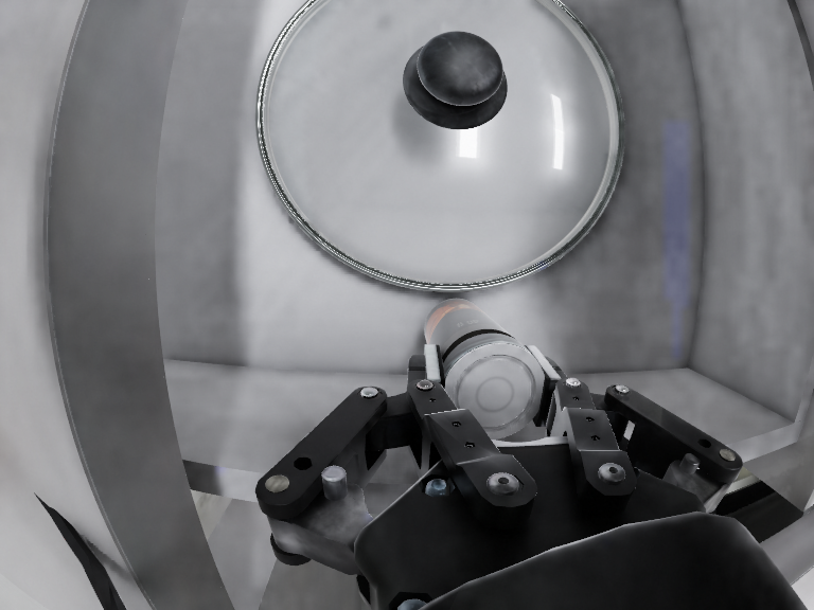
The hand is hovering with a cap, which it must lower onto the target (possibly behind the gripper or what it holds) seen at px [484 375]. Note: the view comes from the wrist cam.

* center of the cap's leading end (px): x=488, y=381
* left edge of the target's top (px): x=437, y=376
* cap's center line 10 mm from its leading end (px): x=493, y=391
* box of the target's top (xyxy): [438, 328, 529, 418]
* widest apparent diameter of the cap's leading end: 100 px
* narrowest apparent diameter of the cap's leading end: 87 px
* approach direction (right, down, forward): [-0.02, -0.17, 0.99]
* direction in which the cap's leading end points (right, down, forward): [-0.01, -0.22, 0.98]
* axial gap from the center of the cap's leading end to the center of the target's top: 7.5 mm
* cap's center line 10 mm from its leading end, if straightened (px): x=493, y=390
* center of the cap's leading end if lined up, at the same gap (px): x=488, y=381
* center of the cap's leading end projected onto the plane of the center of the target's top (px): x=484, y=374

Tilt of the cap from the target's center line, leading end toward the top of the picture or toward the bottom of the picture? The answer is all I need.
up
